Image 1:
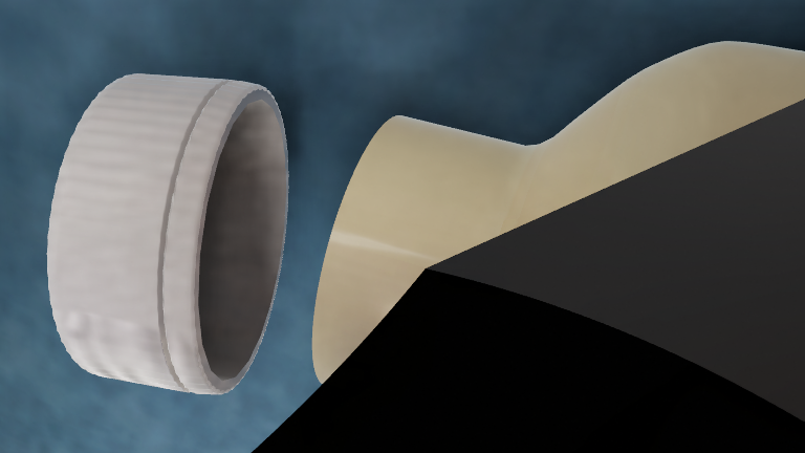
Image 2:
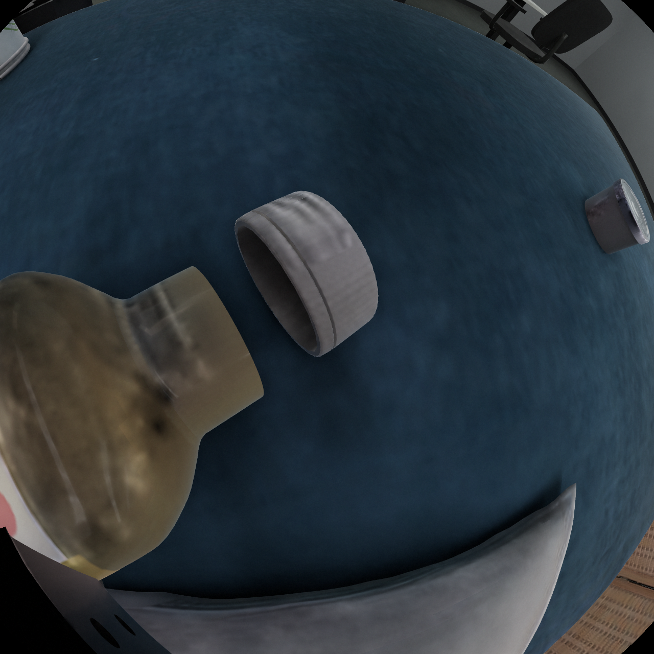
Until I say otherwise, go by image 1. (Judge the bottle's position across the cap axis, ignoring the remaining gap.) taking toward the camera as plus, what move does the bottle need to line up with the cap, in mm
-3.4 mm
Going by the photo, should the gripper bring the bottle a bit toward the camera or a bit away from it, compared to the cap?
A bit away from the camera, 3.4 mm.
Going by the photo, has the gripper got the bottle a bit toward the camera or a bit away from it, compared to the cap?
A bit toward the camera, 3.4 mm.
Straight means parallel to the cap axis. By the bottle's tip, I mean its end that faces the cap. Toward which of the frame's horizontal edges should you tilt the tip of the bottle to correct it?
Toward the bottom edge
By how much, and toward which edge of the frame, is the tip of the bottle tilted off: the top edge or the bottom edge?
8.3° toward the top edge
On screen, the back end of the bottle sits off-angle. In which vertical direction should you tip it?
Up
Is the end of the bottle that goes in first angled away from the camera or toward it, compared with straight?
away
